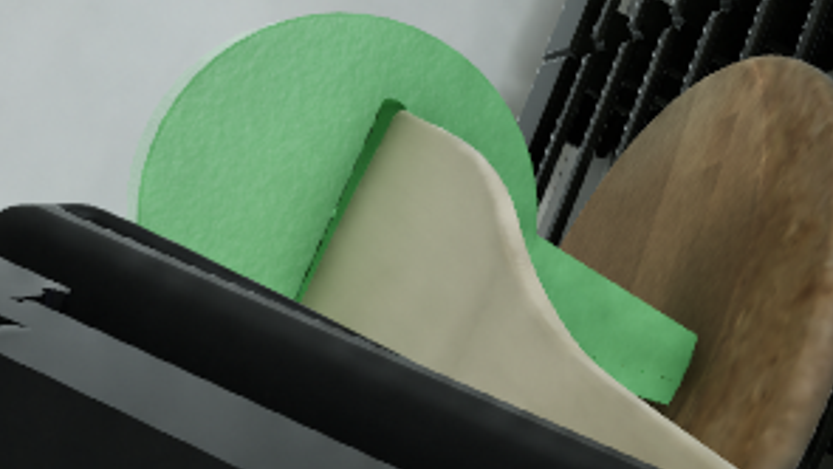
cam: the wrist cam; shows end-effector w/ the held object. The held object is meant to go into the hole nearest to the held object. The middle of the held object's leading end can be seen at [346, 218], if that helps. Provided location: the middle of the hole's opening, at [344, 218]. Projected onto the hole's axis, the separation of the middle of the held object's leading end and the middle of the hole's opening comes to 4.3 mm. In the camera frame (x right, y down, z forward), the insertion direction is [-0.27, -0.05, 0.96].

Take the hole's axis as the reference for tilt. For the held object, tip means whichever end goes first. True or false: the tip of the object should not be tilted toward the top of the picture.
True

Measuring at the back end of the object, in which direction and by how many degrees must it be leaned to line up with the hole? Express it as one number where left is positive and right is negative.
+3°

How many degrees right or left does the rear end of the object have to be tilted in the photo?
3° left.
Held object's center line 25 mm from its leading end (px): [374, 244]
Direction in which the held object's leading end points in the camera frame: [-0.31, -0.21, 0.93]
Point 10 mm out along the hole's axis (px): [353, 221]
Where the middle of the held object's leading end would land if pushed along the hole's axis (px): [342, 217]
